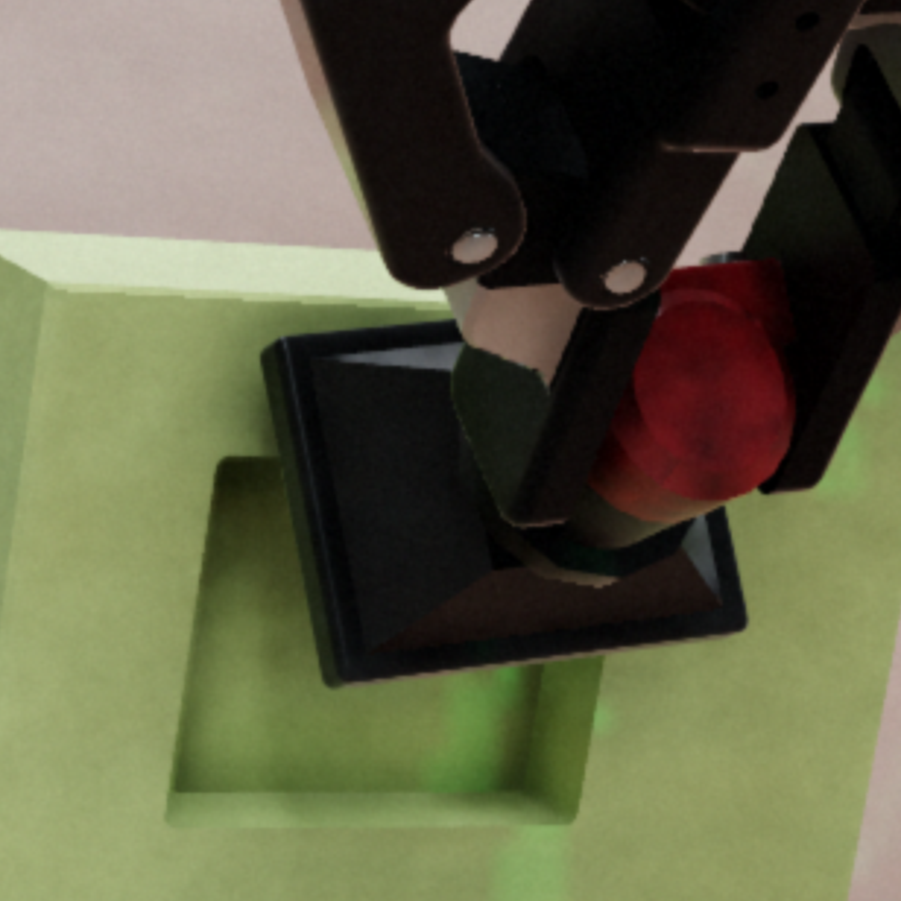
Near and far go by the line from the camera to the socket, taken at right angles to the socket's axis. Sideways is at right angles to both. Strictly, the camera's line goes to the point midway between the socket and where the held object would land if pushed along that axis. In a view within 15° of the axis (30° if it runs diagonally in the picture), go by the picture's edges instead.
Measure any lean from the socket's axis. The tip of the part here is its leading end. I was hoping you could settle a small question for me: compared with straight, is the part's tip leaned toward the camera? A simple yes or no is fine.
No
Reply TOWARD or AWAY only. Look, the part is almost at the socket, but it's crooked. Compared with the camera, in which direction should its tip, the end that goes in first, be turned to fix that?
TOWARD
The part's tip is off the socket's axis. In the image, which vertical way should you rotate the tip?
Up
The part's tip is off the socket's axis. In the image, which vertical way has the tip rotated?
Down
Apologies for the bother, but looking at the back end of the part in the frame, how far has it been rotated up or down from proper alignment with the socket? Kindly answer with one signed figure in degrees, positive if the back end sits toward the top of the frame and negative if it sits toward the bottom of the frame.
+23°
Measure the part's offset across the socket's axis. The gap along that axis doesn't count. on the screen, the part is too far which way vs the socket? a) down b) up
b
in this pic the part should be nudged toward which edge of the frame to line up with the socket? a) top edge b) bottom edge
b
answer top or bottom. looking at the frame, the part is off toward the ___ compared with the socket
top
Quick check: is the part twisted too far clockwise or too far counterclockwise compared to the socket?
counterclockwise
